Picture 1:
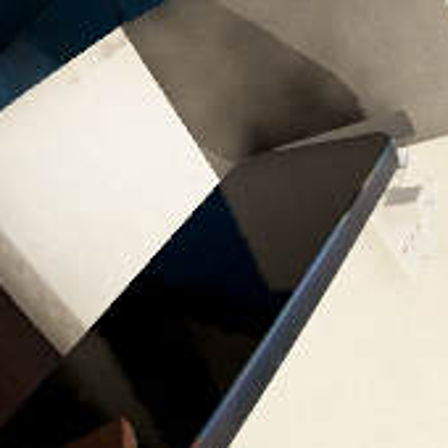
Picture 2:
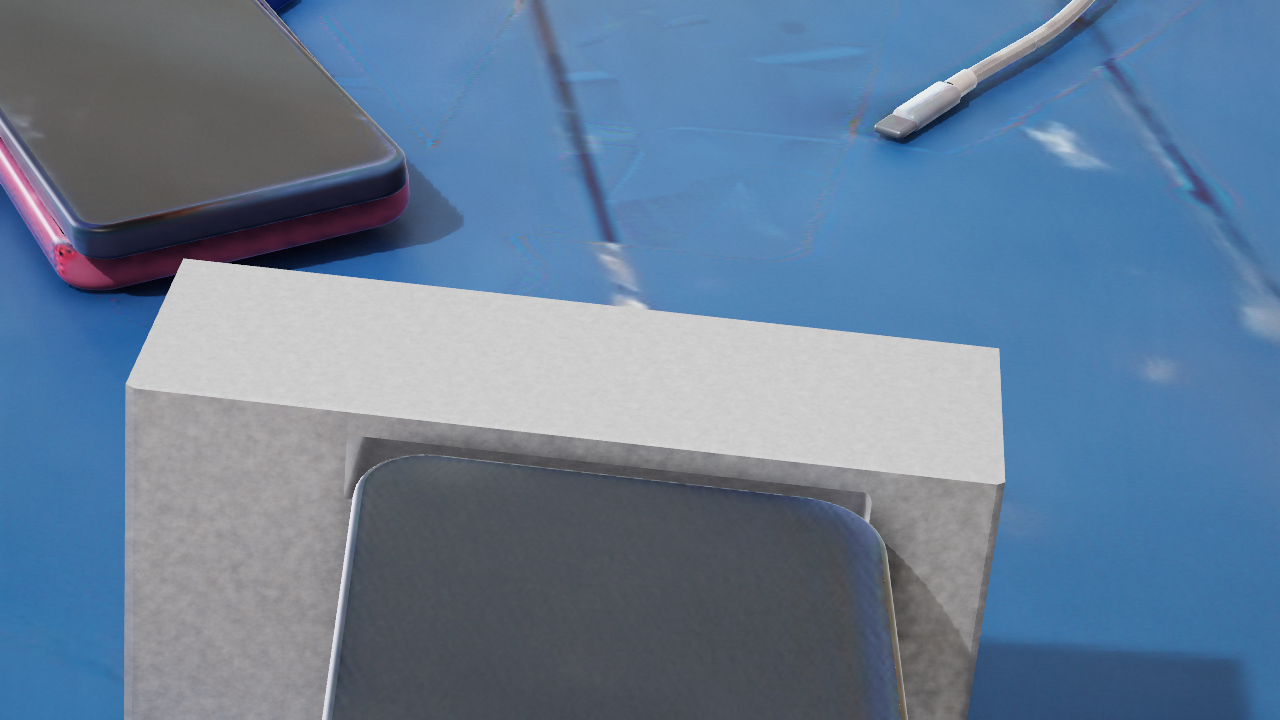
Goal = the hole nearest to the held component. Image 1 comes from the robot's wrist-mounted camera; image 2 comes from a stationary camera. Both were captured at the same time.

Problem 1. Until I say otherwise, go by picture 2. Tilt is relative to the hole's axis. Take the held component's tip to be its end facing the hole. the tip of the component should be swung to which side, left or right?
right
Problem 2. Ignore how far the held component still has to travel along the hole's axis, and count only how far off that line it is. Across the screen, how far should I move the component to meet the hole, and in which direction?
1.8 mm to the left
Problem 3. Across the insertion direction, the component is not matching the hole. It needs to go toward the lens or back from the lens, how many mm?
Back from the lens, 1.0 mm.
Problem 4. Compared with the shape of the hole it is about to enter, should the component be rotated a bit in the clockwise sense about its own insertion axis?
No
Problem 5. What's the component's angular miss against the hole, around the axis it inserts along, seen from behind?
3 degrees clockwise
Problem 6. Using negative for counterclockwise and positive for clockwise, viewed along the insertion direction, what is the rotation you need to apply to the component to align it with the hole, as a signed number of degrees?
-3°
